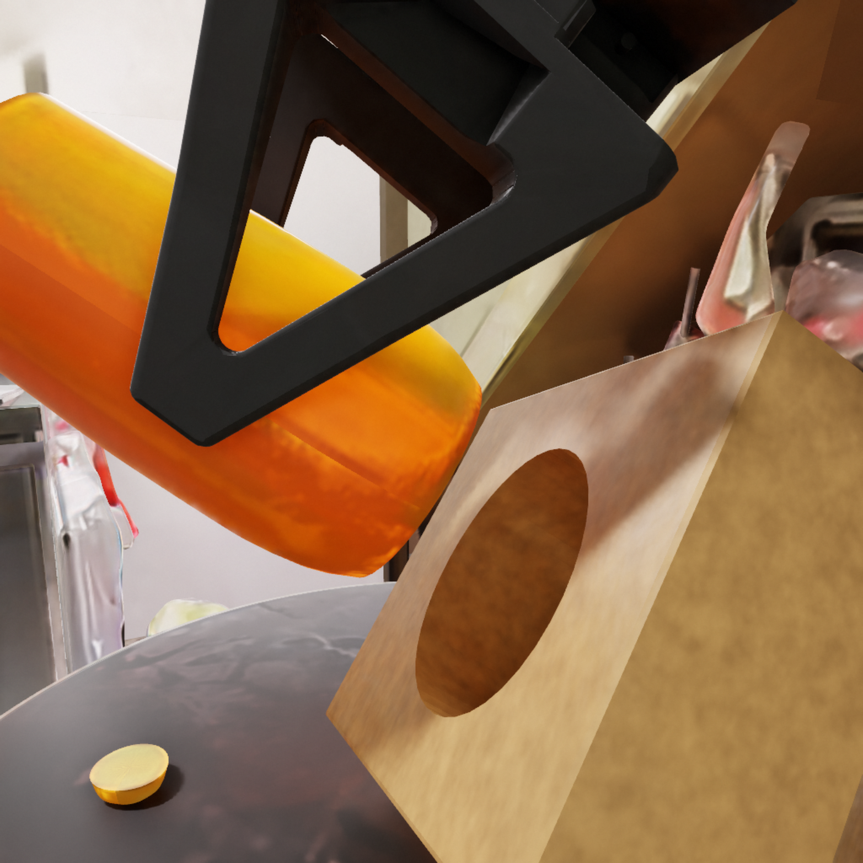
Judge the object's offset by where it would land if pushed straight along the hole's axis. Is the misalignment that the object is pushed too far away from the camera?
Yes
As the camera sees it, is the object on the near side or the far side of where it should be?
the far side
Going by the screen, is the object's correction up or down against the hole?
The correction is down on the screen.
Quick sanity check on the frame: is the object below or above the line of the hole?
Above
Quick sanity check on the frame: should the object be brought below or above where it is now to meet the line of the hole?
Below
